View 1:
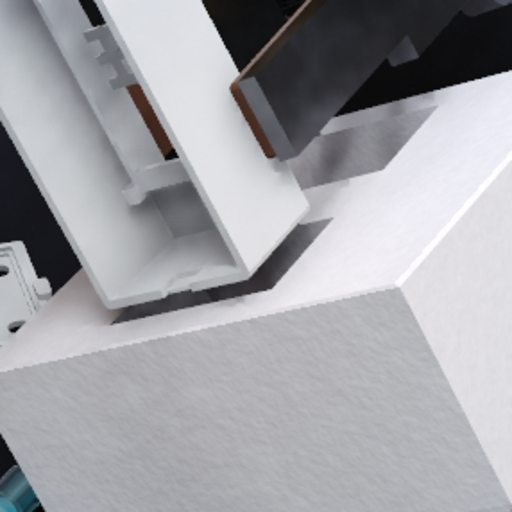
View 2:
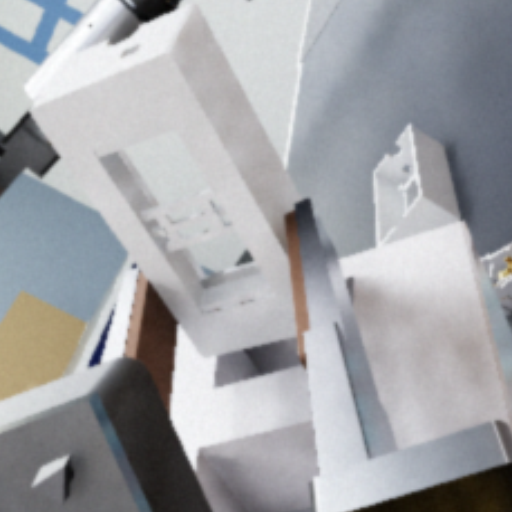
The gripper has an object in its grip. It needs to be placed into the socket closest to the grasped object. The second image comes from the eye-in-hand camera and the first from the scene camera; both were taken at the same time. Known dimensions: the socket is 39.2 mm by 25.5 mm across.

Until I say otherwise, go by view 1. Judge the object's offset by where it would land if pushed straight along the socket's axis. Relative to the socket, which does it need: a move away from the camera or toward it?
away
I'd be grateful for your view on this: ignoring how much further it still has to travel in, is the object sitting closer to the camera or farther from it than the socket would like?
closer
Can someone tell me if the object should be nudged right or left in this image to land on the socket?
It should be nudged right.
